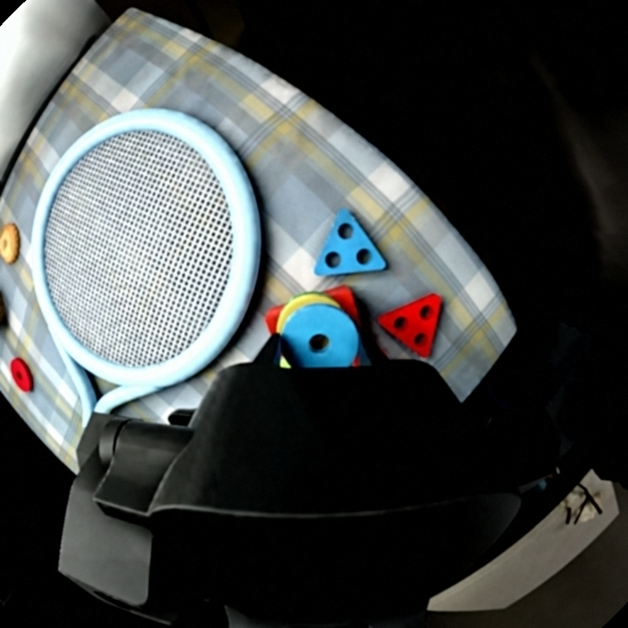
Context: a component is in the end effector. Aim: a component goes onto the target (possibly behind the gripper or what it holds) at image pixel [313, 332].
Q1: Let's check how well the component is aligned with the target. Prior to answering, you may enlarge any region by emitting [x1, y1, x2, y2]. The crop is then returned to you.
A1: [260, 270, 420, 430]
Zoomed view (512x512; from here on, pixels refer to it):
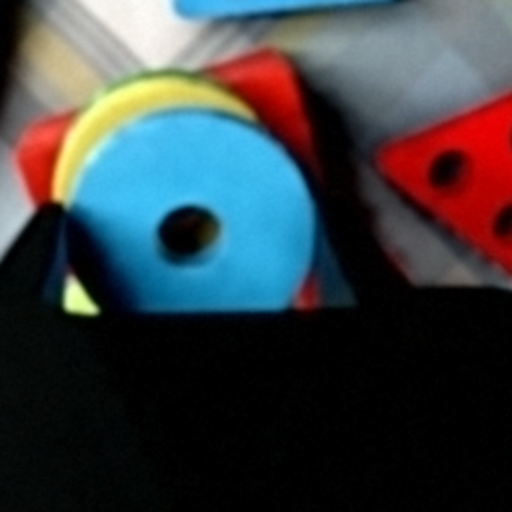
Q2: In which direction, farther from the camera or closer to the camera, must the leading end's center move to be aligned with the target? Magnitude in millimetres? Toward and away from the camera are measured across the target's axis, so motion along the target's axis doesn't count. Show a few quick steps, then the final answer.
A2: Leading end at [189, 222], target at [171, 200]
Gap along the axis ≈ 5.5 mm
Pushed straight on, it lands at [188, 213]
Its miss has a component of 14.4 px farther from the camera
Scale that way ≈ 5.1 px/mm
Offset = 14.4 / 5.1 = 2.8 mm
Answer: closer, 2.8 mm
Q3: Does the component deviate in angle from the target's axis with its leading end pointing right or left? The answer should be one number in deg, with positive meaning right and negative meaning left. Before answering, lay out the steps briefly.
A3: Leading end at [189, 222]
10 mm back along its center line: [191, 242]
If it were straight, that would be at [191, 241]
The difference has a component of 0.7 px left
At about 5.84 px/mm, that's 0.7 / 5.84 = 0.1 mm
Its back end leans asin(0.1 / 10) = 1° that way, so its leading end points right
Answer: 1
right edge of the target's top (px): [289, 188]
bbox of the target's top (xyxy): [56, 85, 289, 308]
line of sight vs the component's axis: 20°
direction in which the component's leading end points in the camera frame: [-0.01, -0.26, 0.97]
